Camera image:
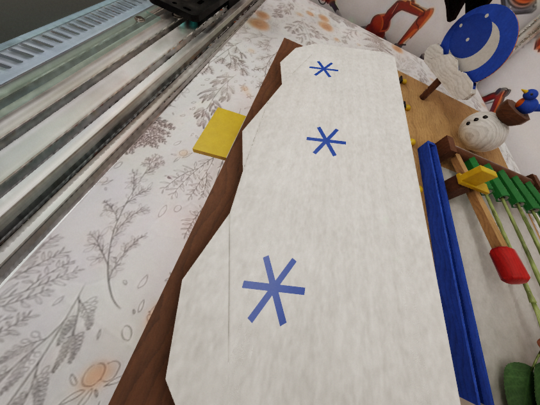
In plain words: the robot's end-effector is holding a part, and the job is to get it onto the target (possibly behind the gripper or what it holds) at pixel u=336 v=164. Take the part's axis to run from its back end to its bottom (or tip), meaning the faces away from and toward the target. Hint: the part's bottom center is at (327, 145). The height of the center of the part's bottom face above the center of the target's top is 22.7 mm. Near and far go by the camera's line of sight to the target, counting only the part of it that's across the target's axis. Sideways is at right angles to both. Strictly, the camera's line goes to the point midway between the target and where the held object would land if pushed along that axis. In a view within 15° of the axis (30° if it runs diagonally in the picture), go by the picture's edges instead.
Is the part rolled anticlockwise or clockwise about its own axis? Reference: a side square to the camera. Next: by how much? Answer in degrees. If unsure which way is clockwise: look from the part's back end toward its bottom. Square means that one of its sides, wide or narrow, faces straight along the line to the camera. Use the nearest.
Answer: clockwise, 1°

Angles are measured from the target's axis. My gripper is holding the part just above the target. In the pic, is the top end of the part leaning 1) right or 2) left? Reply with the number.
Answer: 2

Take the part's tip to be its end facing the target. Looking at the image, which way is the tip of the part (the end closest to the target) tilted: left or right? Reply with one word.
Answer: right

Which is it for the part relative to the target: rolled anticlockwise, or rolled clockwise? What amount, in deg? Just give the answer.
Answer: 0°

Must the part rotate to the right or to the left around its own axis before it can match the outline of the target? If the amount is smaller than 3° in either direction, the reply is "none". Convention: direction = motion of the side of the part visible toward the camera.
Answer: none
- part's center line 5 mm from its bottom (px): (327, 140)
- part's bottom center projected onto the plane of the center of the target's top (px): (317, 159)
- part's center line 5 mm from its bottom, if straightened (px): (329, 141)
